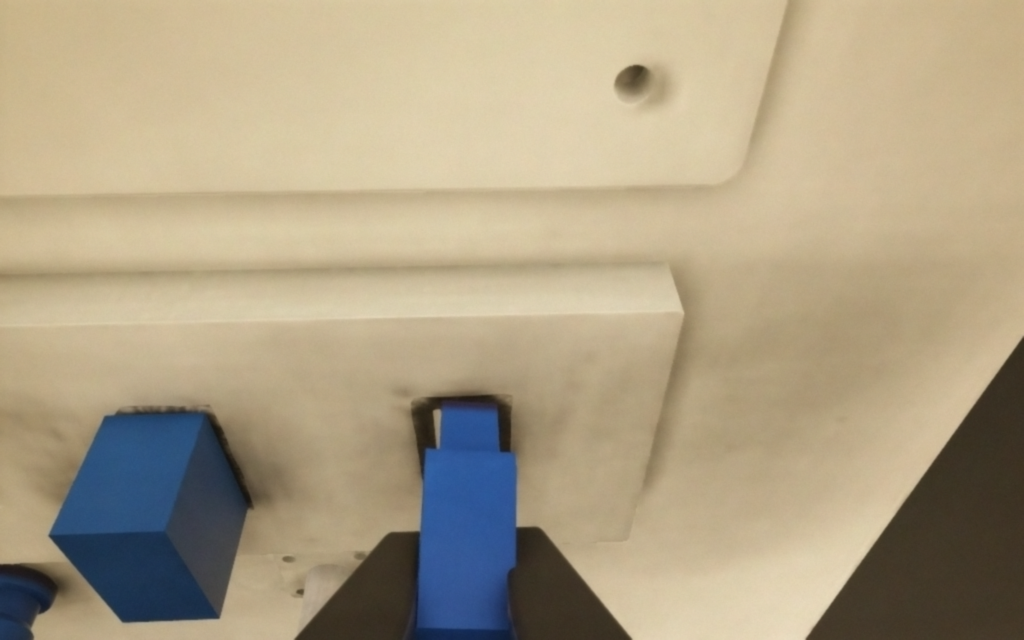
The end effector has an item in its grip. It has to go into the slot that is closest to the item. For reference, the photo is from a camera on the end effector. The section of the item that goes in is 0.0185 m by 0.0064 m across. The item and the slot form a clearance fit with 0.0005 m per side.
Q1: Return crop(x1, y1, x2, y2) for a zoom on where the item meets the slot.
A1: crop(240, 160, 720, 640)
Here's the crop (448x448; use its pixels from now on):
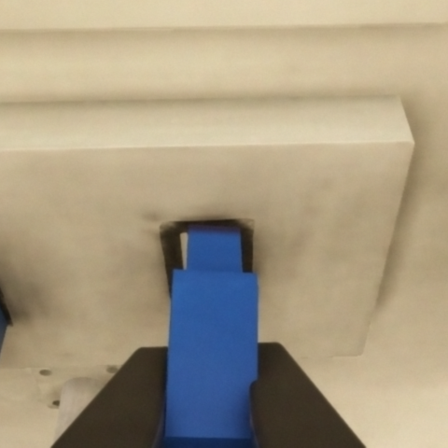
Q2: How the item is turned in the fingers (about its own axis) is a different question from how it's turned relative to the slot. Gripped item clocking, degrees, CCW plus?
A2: -6.1°
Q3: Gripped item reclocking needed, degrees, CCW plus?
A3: +6.1°
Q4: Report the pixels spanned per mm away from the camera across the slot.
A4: 4.2
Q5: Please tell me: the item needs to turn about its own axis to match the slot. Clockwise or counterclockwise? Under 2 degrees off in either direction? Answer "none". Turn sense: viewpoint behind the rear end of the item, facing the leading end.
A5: Counterclockwise
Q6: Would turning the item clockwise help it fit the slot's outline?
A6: No.
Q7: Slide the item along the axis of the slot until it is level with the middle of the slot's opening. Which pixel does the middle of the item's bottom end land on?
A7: [208, 255]
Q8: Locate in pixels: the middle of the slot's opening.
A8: [209, 275]
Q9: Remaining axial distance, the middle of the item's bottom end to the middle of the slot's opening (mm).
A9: 4 mm
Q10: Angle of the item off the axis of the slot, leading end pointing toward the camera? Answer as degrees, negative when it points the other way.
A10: -12.0
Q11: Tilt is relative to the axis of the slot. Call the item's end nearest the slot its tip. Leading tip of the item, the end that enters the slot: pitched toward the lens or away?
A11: Away
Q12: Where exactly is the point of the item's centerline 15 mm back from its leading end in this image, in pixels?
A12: [207, 373]
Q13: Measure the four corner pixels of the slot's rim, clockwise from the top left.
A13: [178, 232], [235, 231], [236, 313], [187, 314]
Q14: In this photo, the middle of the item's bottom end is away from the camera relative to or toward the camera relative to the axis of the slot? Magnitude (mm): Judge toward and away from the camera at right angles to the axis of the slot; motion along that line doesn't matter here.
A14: Toward, 5 mm
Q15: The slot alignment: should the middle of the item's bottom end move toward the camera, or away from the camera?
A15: Away
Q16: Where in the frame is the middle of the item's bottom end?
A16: [208, 281]
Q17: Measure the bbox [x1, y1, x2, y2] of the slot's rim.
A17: [178, 231, 236, 314]
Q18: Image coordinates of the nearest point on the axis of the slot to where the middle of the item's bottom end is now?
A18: [209, 301]
